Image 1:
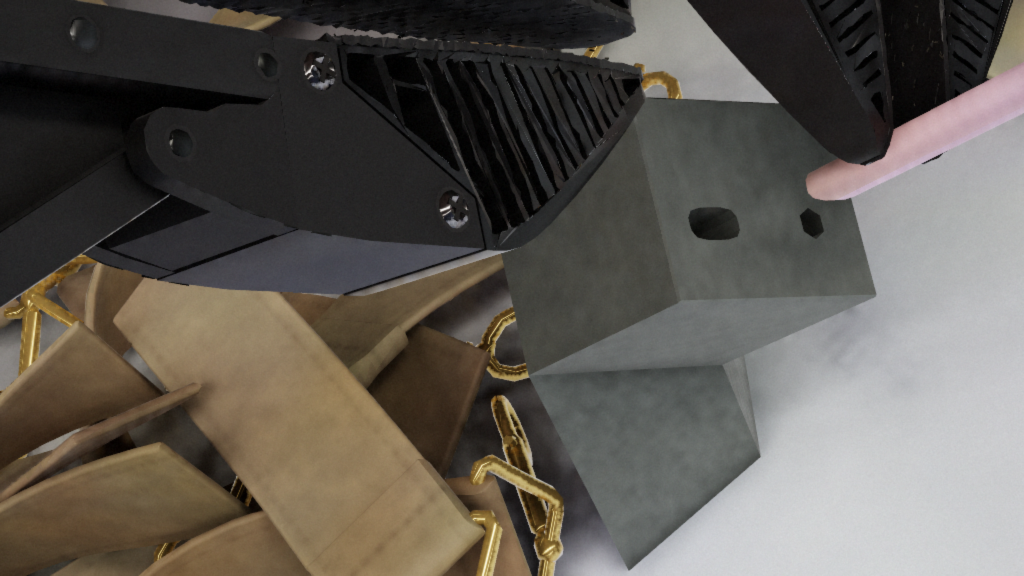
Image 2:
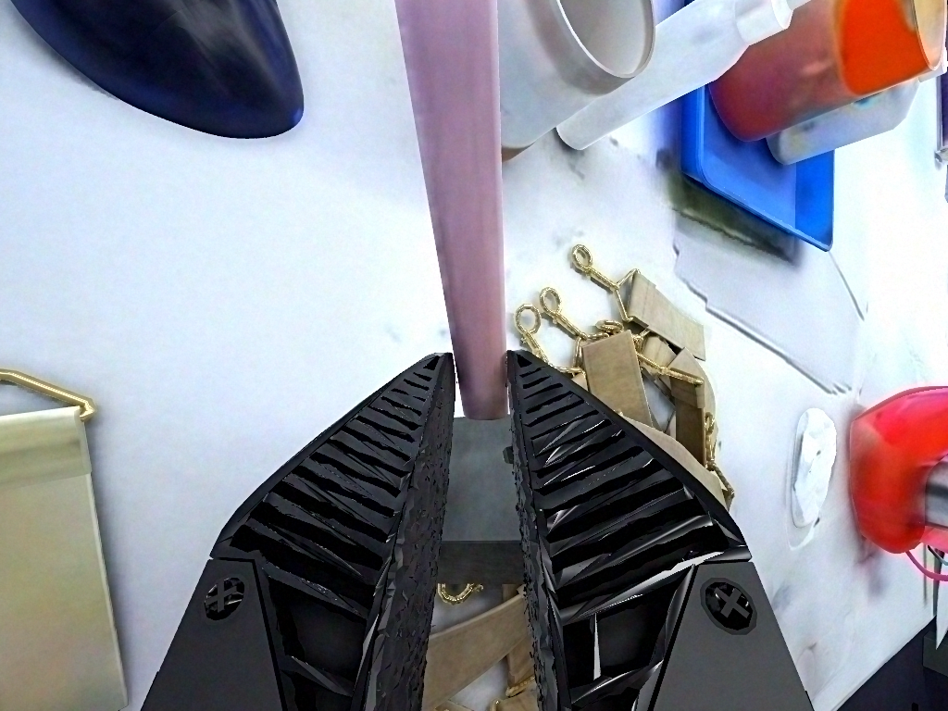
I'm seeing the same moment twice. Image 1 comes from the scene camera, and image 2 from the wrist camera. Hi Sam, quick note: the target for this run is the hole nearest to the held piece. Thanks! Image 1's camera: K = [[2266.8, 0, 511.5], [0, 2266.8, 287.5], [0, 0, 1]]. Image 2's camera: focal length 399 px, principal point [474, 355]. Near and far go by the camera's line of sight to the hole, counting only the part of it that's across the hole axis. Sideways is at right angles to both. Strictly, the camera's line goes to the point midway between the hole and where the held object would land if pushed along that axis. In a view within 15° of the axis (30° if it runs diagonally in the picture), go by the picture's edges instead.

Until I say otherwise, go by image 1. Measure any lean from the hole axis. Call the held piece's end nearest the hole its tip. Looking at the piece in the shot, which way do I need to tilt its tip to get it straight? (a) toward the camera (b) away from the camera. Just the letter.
a
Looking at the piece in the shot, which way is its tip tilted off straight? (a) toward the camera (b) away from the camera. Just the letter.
b
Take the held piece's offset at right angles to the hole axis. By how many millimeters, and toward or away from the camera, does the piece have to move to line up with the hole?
7.5 mm toward the camera.
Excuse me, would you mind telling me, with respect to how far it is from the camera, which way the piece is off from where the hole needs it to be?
Too far from the camera
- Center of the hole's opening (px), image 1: [714, 223]
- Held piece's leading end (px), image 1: [825, 188]
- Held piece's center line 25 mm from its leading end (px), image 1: [917, 141]
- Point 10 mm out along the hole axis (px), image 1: [750, 205]
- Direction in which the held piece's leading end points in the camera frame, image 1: [-0.52, 0.29, 0.80]
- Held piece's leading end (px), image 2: [486, 414]
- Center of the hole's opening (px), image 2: [523, 454]
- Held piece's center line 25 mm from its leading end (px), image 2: [479, 350]
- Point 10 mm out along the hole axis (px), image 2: [520, 437]
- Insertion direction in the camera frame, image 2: [0.17, 0.66, 0.73]
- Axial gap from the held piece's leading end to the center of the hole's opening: 21.5 mm
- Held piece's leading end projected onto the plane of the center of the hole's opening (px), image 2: [496, 452]
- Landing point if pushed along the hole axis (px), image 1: [746, 227]
